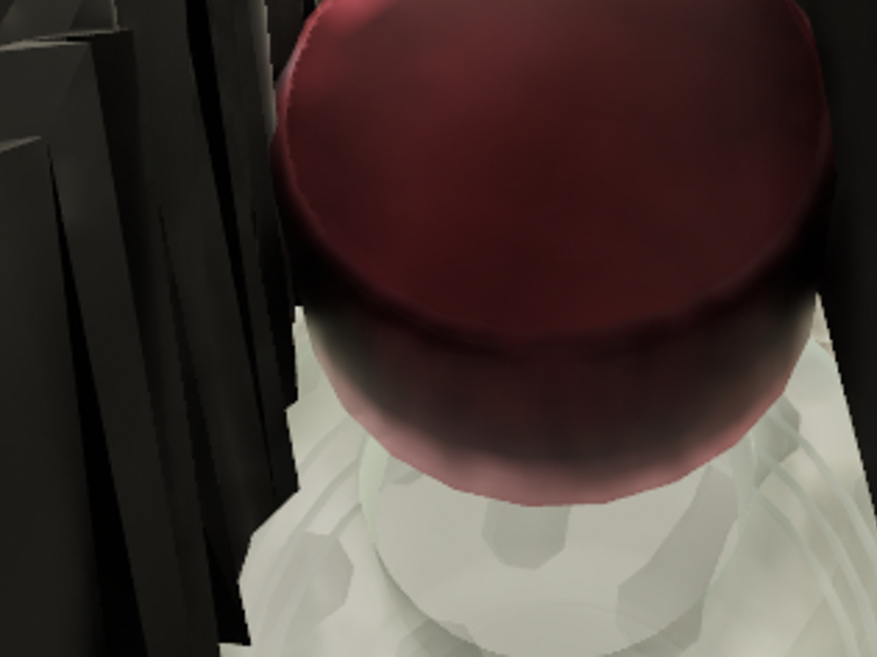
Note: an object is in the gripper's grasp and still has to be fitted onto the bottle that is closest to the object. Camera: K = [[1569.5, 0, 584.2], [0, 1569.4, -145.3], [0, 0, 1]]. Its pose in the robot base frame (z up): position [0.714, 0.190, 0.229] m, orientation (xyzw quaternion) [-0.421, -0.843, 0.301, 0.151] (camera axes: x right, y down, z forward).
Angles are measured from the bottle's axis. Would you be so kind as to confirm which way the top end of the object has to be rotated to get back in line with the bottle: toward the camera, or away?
Toward
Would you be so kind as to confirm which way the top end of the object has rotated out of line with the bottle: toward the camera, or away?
Away
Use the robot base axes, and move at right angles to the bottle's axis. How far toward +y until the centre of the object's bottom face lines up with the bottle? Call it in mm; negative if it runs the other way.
2.1
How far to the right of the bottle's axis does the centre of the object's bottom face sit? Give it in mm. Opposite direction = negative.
0.5
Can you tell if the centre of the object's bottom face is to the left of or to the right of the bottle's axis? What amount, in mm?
Right, 0.5 mm
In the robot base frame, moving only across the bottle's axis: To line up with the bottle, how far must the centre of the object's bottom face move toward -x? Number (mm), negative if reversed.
-3.4
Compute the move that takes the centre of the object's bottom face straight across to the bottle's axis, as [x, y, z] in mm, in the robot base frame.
[3.4, 2.1, 0.0]
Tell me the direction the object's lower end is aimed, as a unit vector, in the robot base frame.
[0.10, 0.09, -0.99]
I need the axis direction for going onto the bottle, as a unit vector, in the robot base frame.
[0.00, 0.00, -1.00]
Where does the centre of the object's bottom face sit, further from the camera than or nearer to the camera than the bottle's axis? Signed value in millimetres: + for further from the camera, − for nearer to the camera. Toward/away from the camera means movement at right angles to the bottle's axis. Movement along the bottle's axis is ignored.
3.9
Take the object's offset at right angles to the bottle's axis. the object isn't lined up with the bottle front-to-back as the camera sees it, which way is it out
back, away from the camera
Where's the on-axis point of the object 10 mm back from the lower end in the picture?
(556, 144)
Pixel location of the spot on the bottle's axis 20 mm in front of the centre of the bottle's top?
(550, 290)
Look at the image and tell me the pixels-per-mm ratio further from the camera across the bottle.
18.3
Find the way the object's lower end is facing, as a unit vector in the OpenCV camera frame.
[0.01, 0.73, 0.69]
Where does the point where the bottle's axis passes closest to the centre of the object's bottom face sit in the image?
(552, 342)
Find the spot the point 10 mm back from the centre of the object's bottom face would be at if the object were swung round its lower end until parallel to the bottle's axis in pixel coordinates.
(558, 169)
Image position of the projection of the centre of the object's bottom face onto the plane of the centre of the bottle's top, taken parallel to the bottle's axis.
(563, 372)
